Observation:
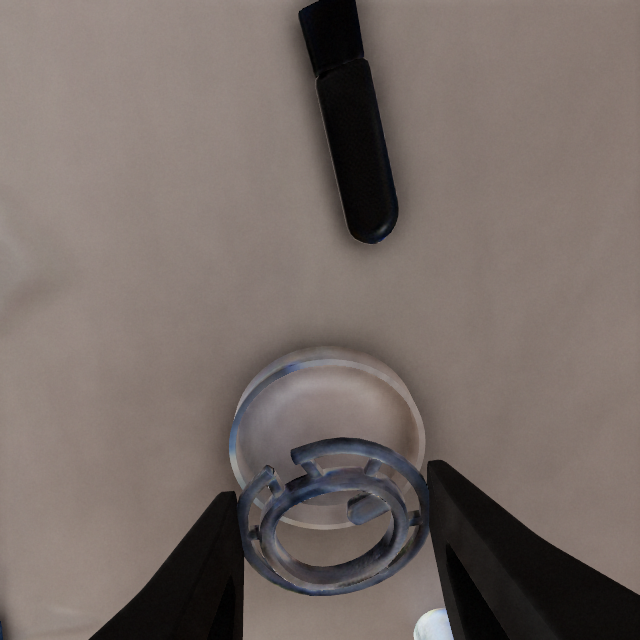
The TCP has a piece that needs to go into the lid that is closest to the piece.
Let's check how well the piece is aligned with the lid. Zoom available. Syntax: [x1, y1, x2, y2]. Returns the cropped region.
[200, 260, 580, 640]
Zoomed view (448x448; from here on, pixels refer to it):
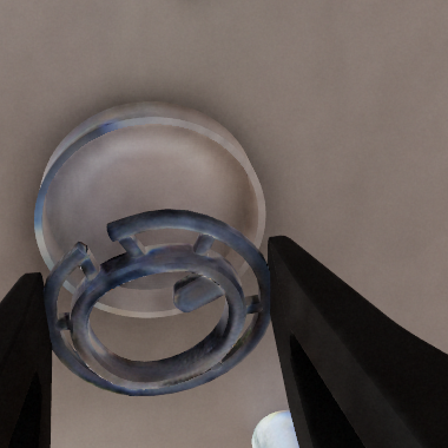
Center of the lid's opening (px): x=150, y=223
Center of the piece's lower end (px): x=153, y=303
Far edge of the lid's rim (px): x=158, y=312
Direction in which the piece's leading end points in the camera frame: [-0.05, -0.44, 0.90]
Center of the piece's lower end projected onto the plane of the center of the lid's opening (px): x=146, y=215

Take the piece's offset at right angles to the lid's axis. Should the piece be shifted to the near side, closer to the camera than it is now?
No

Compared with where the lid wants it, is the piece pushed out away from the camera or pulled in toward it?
Pulled in

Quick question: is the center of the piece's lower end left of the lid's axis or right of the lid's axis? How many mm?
0.7 mm left

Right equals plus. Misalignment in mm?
-0.7 mm

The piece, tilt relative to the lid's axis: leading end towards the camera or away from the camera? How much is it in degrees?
7° towards
